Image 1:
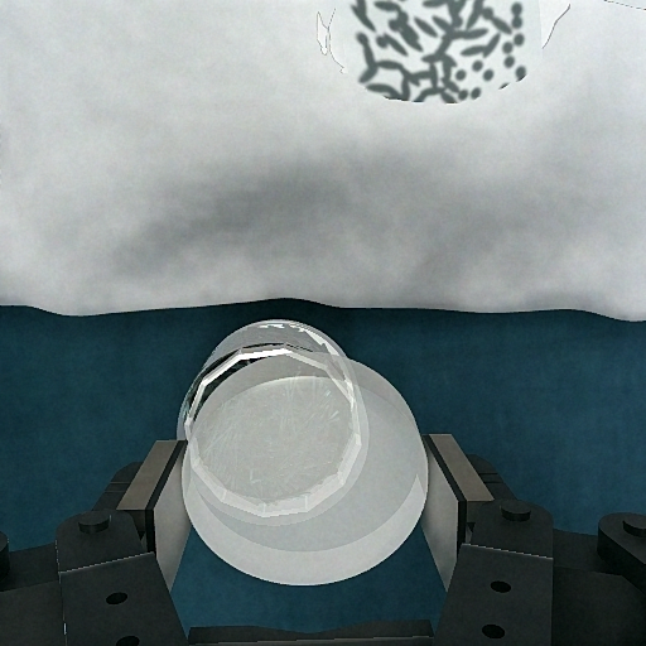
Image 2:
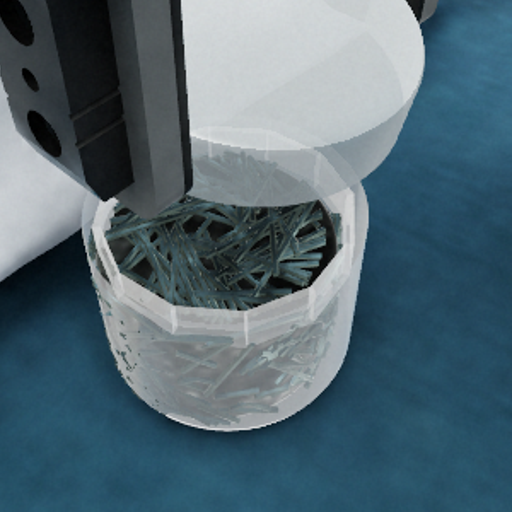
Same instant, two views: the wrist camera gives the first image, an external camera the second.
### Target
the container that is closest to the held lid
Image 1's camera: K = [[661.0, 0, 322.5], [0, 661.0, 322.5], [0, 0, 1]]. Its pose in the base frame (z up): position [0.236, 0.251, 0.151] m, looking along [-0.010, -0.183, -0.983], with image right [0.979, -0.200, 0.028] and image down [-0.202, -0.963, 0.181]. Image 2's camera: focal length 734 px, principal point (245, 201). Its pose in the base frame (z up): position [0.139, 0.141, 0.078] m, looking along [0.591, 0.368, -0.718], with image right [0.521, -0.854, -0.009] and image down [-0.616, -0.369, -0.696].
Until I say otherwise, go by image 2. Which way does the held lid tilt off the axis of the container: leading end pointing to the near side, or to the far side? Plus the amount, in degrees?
Far side, 6.7°
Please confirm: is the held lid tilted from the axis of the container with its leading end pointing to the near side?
No
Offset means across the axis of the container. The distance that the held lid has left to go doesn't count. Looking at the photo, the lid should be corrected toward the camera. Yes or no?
Yes
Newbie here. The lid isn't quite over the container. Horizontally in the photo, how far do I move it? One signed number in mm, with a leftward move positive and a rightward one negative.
+3.9 mm
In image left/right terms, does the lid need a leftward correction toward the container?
Yes
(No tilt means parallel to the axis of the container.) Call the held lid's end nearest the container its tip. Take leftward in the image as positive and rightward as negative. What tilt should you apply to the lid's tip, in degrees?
-7.6°
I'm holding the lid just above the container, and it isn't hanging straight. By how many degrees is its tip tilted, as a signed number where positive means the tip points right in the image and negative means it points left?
-7.6°
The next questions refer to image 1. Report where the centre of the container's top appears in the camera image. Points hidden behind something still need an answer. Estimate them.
(273, 435)
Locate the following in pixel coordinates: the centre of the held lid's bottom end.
(305, 457)
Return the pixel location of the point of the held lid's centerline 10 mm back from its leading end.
(305, 482)
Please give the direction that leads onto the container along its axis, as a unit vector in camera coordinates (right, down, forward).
[-0.03, -0.18, 0.98]
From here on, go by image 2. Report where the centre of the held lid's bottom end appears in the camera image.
(244, 77)
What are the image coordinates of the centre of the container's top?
(225, 210)
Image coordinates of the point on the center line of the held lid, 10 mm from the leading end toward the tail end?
(252, 29)
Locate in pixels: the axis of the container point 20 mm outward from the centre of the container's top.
(221, 125)
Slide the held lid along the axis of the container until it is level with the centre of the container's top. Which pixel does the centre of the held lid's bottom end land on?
(245, 178)
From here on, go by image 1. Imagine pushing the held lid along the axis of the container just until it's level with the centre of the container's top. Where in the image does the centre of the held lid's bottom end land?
(305, 424)
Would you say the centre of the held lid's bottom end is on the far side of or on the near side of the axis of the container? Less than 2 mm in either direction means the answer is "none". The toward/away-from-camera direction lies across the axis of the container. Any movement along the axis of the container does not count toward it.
Near side
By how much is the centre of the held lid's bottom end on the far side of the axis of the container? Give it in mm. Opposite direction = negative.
-3.5
